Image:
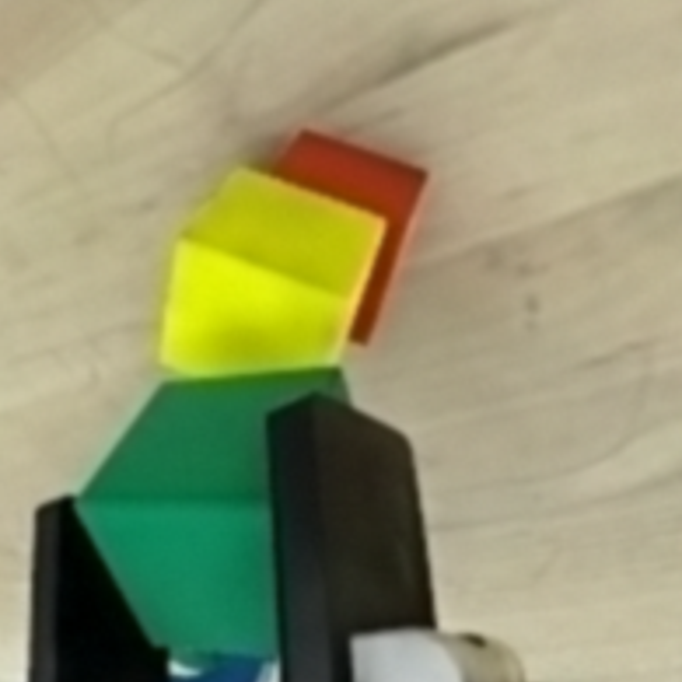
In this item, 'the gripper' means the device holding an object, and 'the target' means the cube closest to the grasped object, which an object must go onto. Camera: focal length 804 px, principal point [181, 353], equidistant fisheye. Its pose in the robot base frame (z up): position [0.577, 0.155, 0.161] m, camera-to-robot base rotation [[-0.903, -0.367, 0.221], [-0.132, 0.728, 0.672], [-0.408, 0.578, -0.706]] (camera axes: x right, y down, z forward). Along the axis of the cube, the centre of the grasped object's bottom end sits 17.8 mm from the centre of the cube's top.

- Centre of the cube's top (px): [244, 335]
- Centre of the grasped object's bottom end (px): [275, 449]
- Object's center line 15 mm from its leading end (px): [242, 514]
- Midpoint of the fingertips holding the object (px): [208, 466]
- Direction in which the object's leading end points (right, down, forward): [0.39, -0.53, 0.75]
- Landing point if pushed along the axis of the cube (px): [309, 379]
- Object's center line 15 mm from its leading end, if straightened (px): [240, 518]

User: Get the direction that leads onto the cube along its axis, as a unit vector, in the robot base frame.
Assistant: [0.00, 0.00, -1.00]

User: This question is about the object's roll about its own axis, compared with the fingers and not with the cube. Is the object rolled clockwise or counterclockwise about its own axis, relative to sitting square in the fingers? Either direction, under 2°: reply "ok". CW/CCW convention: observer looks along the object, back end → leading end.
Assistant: Clockwise

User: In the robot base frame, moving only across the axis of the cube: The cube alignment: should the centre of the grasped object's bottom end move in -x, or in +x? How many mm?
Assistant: 12.8 mm +x

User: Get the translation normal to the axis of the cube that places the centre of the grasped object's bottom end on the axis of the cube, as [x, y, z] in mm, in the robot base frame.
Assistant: [12.8, -3.9, 0.0]

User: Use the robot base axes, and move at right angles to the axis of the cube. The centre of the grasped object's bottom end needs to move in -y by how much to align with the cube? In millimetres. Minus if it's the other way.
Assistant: +3.9

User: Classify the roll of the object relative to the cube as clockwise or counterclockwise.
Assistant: Counterclockwise
